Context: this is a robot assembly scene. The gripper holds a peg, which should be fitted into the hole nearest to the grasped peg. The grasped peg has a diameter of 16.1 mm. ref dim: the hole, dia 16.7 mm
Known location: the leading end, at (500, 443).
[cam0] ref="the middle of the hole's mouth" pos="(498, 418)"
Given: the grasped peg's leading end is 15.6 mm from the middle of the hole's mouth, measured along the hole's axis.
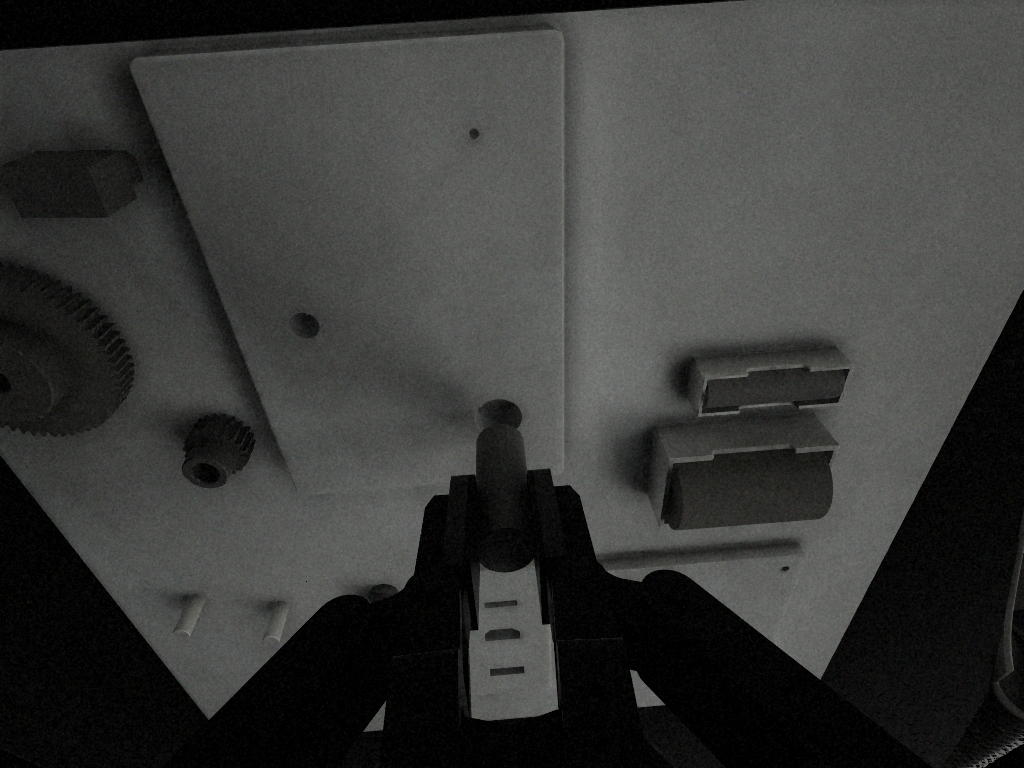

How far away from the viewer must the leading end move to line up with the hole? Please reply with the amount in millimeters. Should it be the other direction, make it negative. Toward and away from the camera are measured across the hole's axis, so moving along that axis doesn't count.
1.8

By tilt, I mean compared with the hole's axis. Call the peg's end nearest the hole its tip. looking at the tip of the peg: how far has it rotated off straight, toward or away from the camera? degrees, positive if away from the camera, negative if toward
+6°

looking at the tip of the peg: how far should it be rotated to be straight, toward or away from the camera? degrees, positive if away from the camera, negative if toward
-6°

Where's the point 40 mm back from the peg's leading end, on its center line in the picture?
(504, 527)

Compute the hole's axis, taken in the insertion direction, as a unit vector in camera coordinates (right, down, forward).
[-0.06, -0.58, 0.81]

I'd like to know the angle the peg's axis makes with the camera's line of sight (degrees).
35 deg

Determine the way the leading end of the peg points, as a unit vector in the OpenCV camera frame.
[-0.05, -0.49, 0.87]

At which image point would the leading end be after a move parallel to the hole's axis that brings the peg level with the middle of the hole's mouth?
(498, 414)
